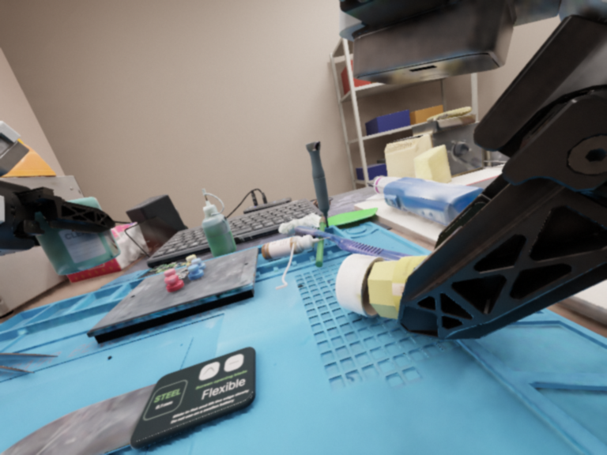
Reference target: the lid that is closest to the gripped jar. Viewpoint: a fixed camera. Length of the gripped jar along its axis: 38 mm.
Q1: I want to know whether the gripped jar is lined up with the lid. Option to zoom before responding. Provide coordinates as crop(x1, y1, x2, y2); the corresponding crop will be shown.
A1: crop(340, 230, 460, 350)
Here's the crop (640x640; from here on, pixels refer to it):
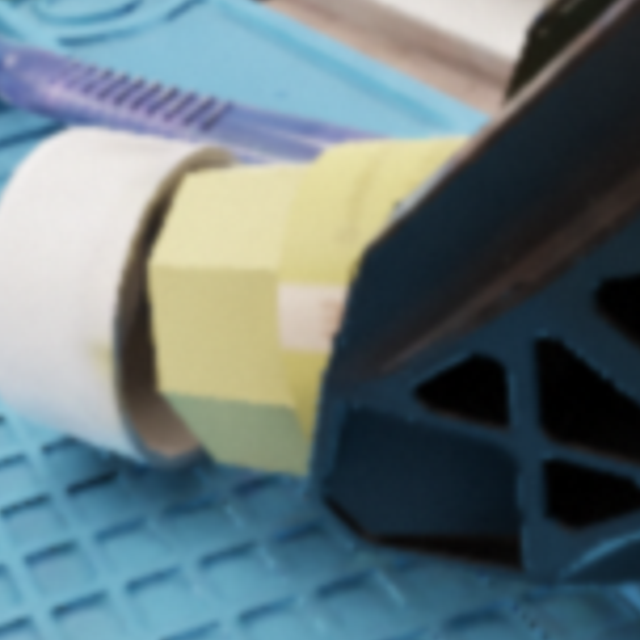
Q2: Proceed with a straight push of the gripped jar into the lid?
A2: No. Swing the gripped jar's back end 9.7° down in the image and 7.0° away from the camera, pivoting on its leading end. Move the gripped jar 3.0 mm away from the camera. Then slide it straight in.
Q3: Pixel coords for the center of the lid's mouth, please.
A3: (197, 305)
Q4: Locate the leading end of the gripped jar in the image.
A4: (231, 307)
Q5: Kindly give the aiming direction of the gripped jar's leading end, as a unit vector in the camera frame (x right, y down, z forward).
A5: [-0.65, 0.14, 0.75]
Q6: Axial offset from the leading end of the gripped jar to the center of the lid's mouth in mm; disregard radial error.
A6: 5.1 mm
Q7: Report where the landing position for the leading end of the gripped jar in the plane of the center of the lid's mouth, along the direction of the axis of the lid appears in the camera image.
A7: (186, 296)
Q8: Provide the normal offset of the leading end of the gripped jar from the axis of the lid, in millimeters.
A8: 3.1 mm
